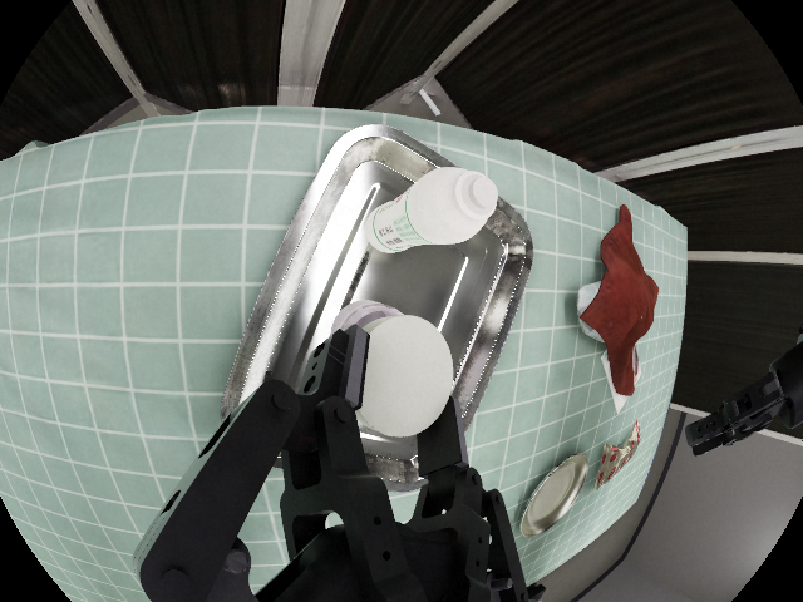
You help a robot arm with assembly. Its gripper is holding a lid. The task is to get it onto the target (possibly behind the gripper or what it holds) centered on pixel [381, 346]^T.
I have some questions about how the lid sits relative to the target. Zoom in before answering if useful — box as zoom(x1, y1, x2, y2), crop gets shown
zoom(260, 250, 500, 490)
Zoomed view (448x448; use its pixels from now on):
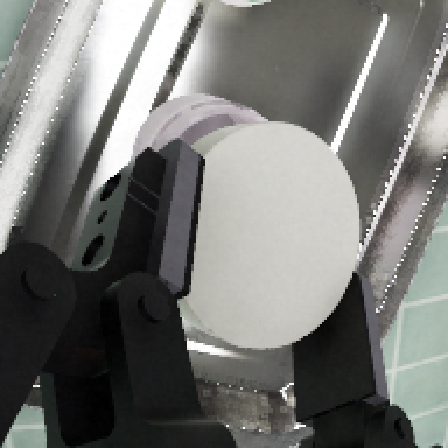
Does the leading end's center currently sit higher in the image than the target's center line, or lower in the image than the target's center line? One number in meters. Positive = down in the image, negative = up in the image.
+0.0037
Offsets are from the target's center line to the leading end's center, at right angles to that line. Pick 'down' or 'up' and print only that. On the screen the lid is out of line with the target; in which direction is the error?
down
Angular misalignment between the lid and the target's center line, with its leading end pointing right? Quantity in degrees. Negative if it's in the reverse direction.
-14
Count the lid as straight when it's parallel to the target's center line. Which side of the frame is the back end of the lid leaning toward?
Right
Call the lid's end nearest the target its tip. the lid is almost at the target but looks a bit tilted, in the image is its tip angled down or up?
its tip is angled down.
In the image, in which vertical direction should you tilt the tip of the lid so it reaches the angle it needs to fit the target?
Up
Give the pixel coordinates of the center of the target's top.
(226, 180)
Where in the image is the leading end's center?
(249, 232)
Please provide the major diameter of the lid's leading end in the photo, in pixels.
215 px
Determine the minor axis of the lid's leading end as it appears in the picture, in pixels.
179 px
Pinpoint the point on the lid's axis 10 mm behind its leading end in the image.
(274, 236)
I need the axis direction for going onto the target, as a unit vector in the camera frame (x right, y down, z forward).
[-0.37, -0.08, 0.93]
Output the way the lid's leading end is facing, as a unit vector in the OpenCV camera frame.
[-0.58, 0.11, 0.81]
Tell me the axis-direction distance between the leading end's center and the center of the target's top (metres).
0.0388 m
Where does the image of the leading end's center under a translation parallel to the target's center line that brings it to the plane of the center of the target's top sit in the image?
(205, 194)
